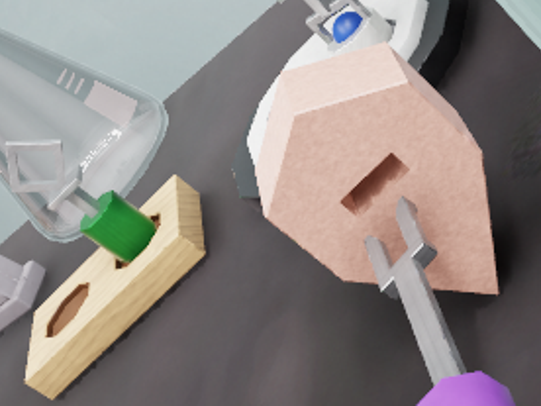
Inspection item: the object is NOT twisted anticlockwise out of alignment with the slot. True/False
False
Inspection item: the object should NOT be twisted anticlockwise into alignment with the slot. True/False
True
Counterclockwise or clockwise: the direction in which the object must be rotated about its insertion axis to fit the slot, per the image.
clockwise
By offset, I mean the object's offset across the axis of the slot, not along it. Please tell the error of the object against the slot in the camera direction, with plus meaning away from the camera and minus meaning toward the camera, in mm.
+8.4 mm
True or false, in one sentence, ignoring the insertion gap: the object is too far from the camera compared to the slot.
True, it is too far from the camera.
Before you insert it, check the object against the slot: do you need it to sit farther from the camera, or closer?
Closer
